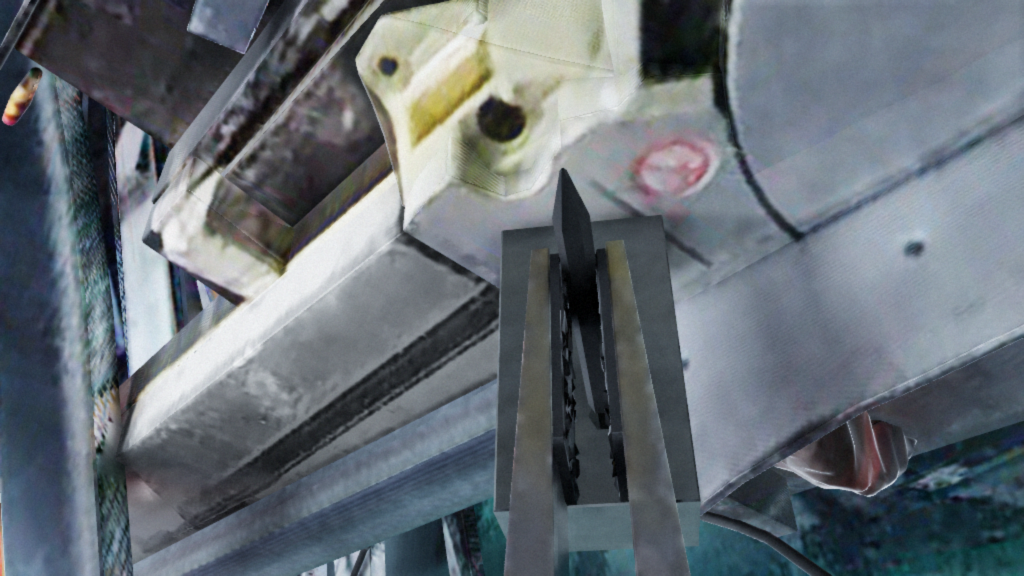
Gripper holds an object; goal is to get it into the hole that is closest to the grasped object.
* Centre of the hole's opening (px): (605, 414)
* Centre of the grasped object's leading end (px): (601, 403)
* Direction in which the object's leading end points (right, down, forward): [0.17, 0.58, 0.79]
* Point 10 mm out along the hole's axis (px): (602, 397)
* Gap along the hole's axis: 0.9 mm
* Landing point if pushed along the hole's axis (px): (602, 404)
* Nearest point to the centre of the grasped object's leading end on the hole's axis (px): (605, 413)
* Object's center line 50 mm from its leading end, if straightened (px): (585, 300)
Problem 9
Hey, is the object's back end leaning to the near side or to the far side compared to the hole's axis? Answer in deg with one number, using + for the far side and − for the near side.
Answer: -1
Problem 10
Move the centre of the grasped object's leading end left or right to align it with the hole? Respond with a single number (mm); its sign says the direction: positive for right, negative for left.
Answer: 0.5
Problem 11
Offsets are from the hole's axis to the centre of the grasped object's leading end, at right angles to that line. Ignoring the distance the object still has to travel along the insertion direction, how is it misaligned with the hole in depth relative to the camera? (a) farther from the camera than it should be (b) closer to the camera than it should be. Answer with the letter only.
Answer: a
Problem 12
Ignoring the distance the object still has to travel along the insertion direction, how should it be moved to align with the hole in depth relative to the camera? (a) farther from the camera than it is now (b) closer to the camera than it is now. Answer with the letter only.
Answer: b
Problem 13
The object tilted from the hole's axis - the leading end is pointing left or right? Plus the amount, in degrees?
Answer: 0°
